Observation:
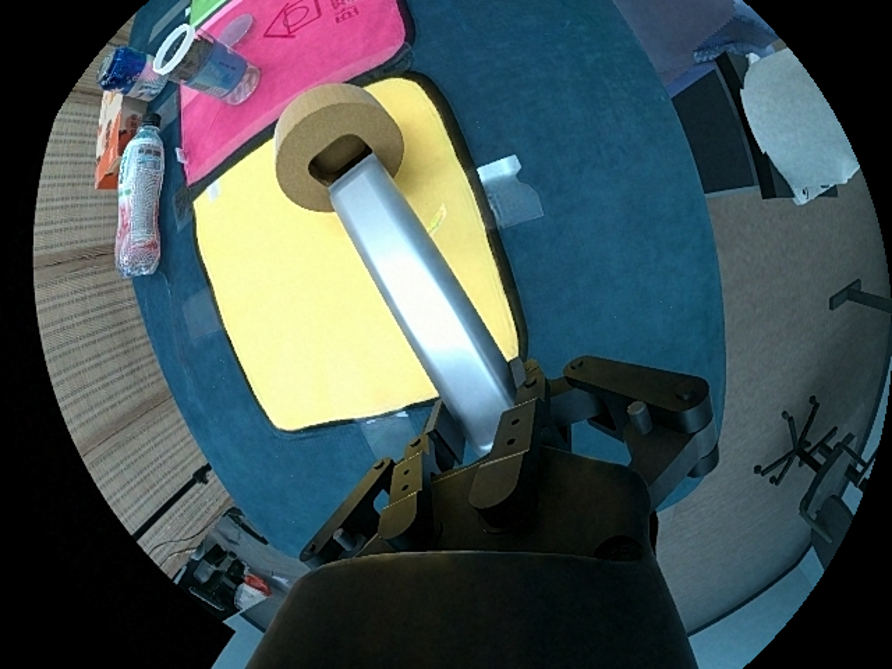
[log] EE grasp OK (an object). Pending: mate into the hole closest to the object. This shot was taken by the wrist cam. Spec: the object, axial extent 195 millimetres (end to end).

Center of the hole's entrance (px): [341, 162]
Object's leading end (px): [349, 169]
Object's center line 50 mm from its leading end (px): [385, 228]
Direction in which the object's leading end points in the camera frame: [-0.51, -0.86, 0.07]
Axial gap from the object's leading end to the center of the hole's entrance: 2 mm
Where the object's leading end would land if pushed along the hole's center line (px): [349, 168]
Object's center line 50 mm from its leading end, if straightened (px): [370, 218]

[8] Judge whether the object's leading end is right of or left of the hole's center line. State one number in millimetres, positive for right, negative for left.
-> 3

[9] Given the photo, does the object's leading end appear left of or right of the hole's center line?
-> Right

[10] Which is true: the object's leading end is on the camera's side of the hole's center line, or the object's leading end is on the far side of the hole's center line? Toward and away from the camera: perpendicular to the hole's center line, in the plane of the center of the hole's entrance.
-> Far side

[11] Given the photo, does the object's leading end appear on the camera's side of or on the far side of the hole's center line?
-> Far side

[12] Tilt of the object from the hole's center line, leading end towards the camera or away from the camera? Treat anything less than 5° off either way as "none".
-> Towards

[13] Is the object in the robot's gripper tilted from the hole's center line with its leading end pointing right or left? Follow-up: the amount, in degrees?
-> Left, 6°

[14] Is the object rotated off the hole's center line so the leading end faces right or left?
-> Left
